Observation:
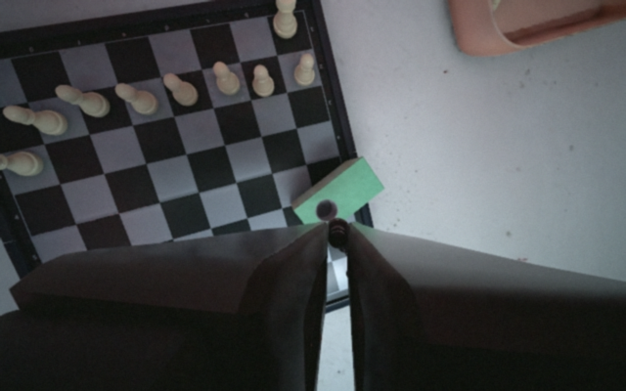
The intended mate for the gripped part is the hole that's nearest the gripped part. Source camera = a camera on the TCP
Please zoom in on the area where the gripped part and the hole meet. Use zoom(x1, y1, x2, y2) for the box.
zoom(300, 170, 400, 270)
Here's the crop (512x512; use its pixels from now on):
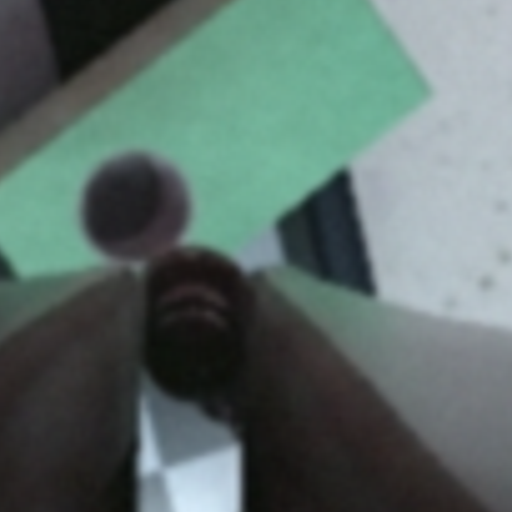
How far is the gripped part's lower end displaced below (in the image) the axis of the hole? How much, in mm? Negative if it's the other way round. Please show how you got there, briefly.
Leading end at (191, 306), hole at (136, 209)
Gap along the axis ≈ 26.9 mm
Pushed straight in, it lands at (133, 252)
Its miss has a component of 43.2 px down in the image
Scale that way ≈ 8.09 px/mm
Offset = 43.2 / 8.09 = 5.3 mm
So: 5.3
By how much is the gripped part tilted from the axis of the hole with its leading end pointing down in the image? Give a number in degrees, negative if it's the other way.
2
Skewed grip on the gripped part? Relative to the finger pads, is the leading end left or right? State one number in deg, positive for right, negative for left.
-1
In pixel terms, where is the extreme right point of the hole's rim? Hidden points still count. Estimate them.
(189, 208)
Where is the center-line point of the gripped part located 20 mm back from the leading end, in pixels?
(192, 357)
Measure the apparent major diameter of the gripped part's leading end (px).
127 px
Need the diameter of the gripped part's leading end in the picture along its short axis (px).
123 px
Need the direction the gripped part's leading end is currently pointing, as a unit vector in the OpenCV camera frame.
[0.12, -0.04, 0.99]
